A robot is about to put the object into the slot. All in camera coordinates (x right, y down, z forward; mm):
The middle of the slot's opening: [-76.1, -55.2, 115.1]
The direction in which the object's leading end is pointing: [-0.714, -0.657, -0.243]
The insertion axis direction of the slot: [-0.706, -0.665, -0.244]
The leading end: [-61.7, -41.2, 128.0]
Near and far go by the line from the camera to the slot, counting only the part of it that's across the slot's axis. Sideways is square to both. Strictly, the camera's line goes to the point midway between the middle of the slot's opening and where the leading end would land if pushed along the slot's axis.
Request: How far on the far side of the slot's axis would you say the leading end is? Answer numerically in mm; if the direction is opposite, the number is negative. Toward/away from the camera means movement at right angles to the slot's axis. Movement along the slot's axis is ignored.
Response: 7.6

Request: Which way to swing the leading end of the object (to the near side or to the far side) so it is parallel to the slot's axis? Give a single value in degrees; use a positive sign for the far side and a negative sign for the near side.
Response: -0.1

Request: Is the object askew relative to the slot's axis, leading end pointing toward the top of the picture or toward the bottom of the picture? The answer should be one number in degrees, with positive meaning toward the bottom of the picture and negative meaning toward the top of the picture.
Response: 0.7
